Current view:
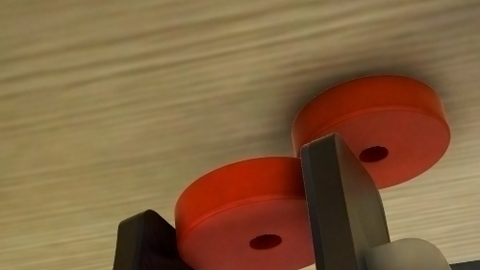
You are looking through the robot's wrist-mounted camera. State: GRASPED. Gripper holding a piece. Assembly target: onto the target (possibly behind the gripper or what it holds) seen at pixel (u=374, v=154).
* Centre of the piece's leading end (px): (258, 202)
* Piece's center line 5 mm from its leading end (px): (262, 222)
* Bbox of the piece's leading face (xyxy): [174, 153, 343, 241]
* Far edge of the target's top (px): (376, 192)
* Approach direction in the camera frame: [-0.09, -0.84, 0.53]
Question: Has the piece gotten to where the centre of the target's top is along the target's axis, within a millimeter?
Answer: No
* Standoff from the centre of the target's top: 14 mm
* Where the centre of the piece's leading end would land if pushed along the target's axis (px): (251, 147)
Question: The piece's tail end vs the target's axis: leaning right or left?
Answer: Right
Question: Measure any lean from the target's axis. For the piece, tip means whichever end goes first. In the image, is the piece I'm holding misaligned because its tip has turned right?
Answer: No
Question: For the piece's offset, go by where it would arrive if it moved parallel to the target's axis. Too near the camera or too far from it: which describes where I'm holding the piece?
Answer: Too near the camera.
